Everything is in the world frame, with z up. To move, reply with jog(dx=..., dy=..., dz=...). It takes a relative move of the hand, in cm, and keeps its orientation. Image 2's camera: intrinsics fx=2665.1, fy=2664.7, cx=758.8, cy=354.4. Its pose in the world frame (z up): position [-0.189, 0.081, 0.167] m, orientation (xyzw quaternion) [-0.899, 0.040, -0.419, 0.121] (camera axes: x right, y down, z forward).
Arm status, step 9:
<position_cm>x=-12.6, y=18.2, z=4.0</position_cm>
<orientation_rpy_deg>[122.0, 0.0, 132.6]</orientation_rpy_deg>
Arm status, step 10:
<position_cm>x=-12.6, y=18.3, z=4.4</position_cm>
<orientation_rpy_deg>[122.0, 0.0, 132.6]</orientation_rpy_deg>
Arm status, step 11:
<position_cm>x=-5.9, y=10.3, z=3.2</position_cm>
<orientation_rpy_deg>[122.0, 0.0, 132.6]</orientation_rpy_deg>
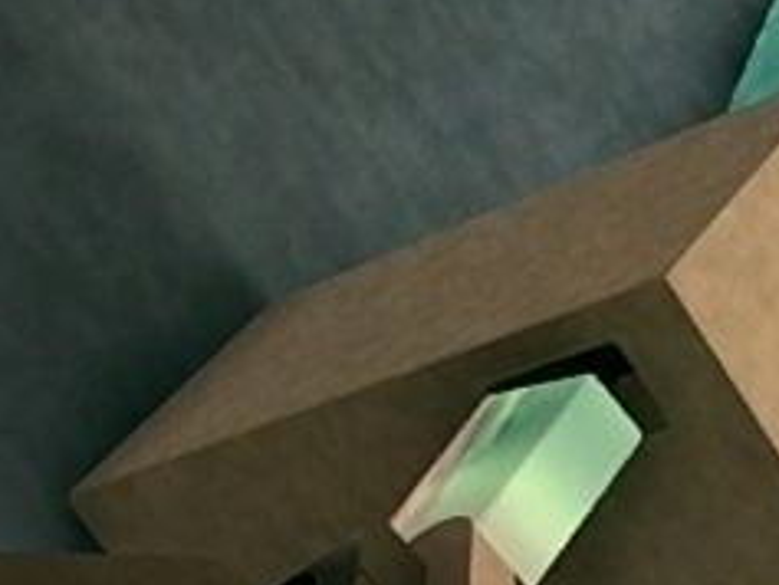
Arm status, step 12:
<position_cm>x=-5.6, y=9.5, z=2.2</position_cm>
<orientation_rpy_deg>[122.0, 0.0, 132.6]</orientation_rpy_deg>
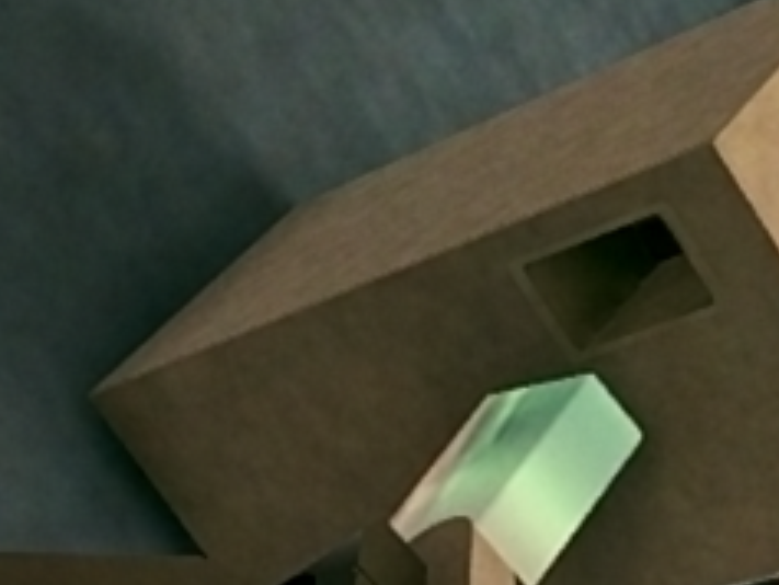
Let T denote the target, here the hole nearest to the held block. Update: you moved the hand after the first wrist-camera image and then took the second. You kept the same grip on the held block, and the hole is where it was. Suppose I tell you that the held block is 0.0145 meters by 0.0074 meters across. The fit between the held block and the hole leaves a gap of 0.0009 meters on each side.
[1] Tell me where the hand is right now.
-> x=-5.6, y=9.5, z=2.2

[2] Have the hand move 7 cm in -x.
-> jog(dx=-7.0, dy=0.0, dz=0.0)

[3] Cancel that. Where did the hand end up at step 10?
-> x=-12.6, y=18.3, z=4.4
